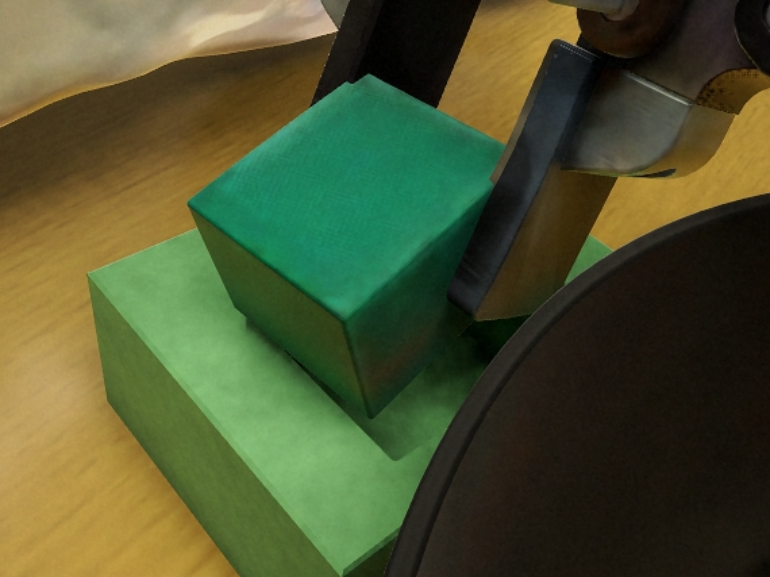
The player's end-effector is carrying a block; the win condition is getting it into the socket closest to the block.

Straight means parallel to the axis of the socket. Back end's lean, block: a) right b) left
b
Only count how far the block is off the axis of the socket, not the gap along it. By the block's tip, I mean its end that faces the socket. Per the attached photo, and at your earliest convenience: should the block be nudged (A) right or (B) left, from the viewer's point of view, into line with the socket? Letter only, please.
A
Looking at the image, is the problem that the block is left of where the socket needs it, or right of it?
It's left of it.
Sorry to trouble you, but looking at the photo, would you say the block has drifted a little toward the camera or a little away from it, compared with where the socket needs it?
away
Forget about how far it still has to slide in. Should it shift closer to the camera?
Yes
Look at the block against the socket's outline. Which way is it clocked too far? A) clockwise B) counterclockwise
B
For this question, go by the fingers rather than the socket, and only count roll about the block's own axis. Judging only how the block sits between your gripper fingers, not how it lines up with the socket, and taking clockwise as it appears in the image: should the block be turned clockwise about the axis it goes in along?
Yes
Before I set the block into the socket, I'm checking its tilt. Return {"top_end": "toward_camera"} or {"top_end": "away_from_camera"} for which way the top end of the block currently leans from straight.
{"top_end": "toward_camera"}
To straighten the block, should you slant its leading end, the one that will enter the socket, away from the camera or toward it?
toward
